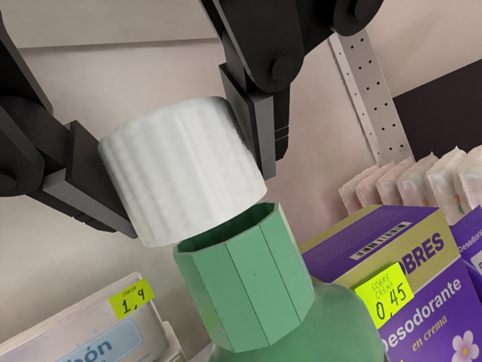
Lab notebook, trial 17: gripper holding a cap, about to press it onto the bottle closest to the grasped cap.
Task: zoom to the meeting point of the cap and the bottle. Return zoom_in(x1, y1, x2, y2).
zoom_in(70, 80, 310, 320)
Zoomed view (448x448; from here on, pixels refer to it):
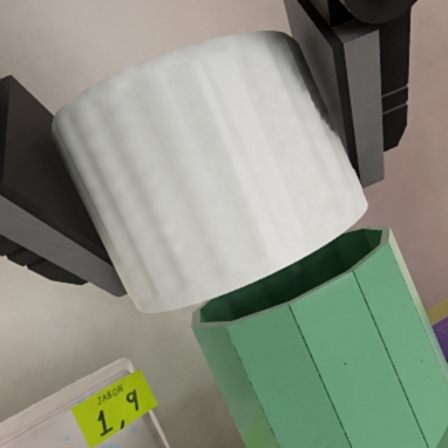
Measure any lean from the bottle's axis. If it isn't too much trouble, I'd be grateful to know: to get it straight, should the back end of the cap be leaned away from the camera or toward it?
Away
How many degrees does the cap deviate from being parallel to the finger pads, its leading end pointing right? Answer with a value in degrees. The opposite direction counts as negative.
-1
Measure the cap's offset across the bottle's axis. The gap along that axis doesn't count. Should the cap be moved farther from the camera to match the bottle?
No
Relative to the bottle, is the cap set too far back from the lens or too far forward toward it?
Too far back from the lens, 3.5 mm.
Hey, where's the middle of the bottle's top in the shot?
(291,269)
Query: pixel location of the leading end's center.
(256,248)
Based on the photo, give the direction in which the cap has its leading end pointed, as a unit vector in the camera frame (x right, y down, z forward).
[0.38, 0.91, 0.13]
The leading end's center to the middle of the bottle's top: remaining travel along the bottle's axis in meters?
0.0055 m
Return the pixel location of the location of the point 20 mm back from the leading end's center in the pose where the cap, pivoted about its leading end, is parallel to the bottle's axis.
(211,146)
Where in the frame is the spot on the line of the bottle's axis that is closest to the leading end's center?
(279,241)
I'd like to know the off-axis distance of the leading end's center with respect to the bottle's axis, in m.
0.0055
